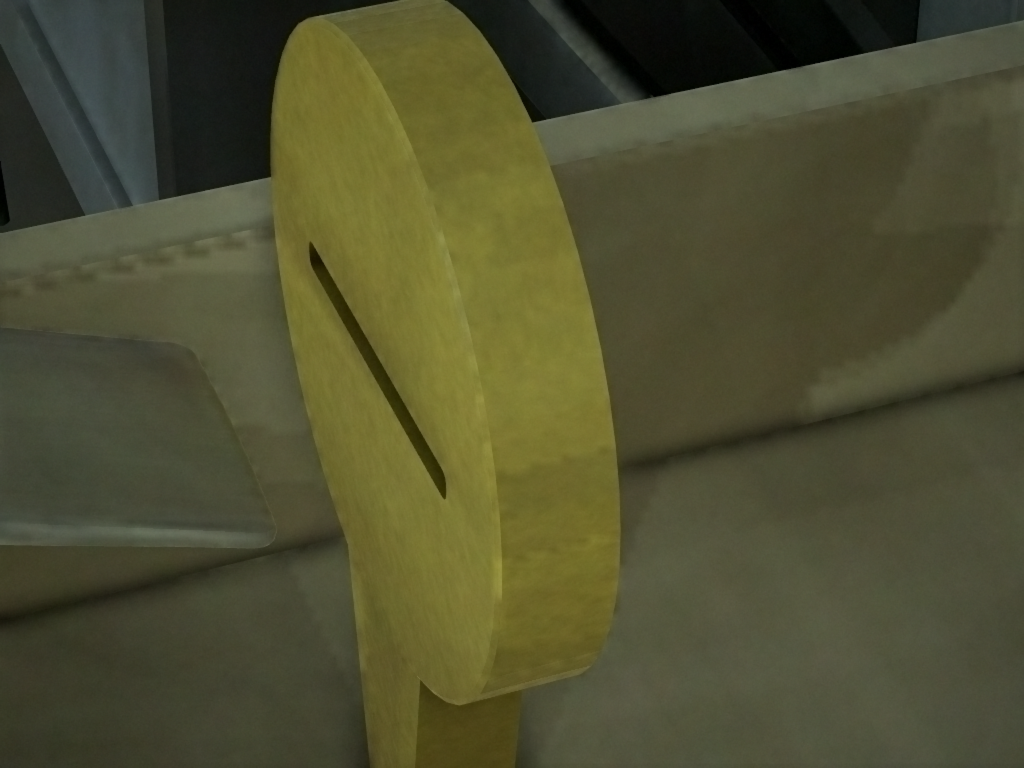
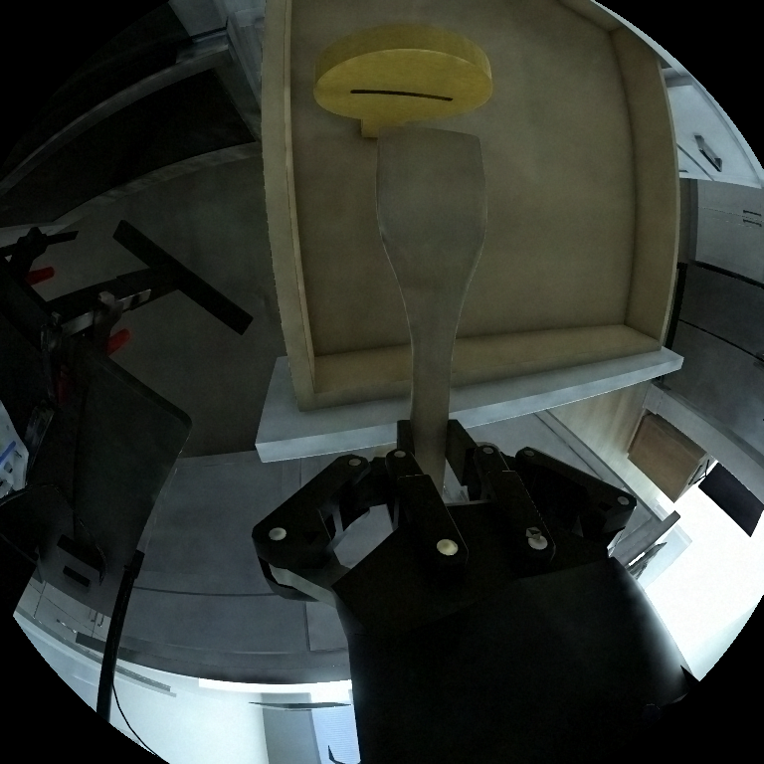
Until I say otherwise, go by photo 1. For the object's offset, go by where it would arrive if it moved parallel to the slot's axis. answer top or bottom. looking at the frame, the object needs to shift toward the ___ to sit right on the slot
top
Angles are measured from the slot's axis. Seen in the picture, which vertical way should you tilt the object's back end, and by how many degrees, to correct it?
Down, 14.9°
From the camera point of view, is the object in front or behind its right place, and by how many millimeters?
In front, 12.3 mm
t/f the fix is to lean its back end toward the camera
false
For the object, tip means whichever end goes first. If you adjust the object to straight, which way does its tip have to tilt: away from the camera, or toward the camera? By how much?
Toward the camera, 4.1 degrees
